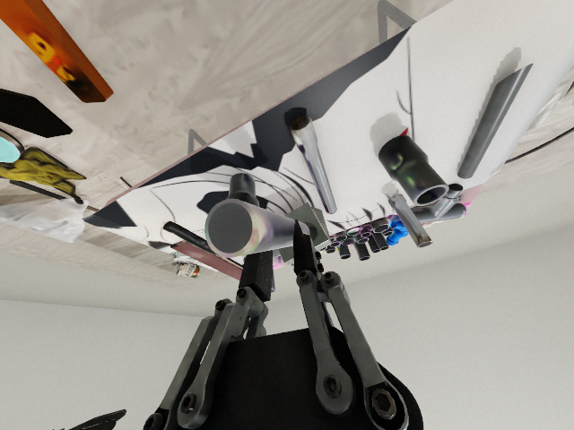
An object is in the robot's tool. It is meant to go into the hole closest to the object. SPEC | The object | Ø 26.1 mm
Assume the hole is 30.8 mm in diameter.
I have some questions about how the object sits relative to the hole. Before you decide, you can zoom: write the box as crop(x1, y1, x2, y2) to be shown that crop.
crop(240, 200, 340, 300)
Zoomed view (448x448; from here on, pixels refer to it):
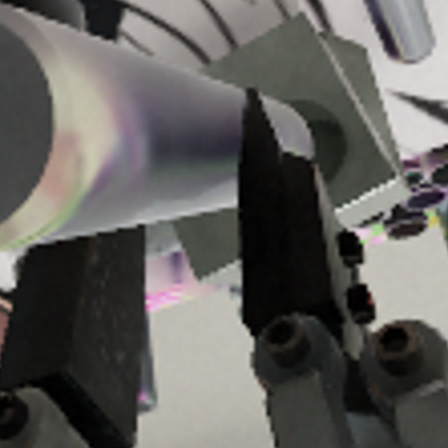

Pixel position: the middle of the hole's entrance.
[297, 146]

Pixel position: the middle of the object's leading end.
[263, 149]

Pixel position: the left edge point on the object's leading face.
[214, 152]

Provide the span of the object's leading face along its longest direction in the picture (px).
100

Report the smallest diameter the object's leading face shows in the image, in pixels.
98

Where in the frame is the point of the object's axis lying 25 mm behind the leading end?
[240, 147]

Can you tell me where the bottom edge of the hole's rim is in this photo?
[299, 195]

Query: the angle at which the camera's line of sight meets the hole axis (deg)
16

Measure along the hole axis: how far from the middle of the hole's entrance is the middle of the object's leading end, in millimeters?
Hard to tell at this size: probably 29 to 57 mm. A closer look would help.

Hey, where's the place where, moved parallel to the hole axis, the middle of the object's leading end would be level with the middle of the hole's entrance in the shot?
[304, 175]

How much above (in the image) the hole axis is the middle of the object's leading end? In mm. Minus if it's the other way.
-9.2

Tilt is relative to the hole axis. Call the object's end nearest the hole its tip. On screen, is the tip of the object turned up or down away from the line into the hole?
up
